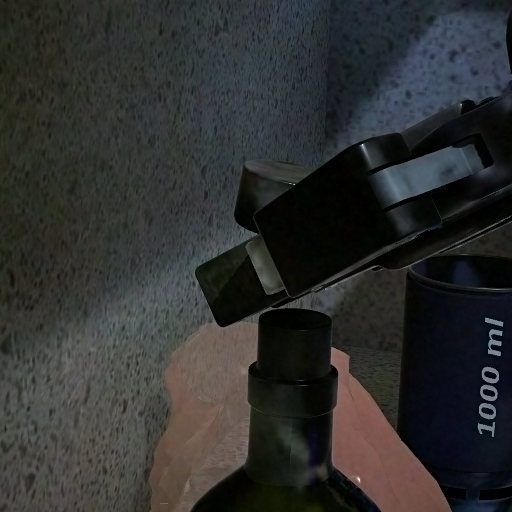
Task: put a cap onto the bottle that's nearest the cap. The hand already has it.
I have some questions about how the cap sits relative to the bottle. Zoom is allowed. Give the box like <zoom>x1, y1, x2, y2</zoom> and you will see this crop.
<zoom>130, 100, 400, 370</zoom>
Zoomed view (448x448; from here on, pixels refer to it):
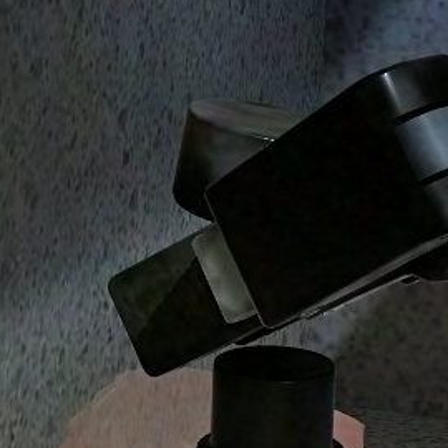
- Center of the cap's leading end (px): (245, 211)

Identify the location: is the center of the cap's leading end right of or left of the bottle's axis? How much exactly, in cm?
0.70 cm left

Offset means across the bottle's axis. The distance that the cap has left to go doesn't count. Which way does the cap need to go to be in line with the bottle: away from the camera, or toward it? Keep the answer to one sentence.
It needs to go toward the camera.
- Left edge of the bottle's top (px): (212, 359)
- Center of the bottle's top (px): (274, 361)

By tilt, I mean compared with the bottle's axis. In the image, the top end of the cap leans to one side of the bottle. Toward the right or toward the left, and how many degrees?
Toward the right, 9°

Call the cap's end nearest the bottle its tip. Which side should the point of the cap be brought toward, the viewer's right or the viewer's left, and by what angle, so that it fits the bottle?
The viewer's right, 9°
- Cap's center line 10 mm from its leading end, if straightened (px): (247, 162)

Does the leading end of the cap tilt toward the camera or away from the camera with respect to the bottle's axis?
Away

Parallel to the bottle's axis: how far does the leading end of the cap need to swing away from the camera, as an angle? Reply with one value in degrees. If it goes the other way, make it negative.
-2
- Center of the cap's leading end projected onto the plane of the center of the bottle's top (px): (239, 357)
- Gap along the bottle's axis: 3.00 cm
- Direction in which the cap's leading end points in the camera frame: [-0.19, 0.94, 0.28]
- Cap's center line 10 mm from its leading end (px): (255, 163)
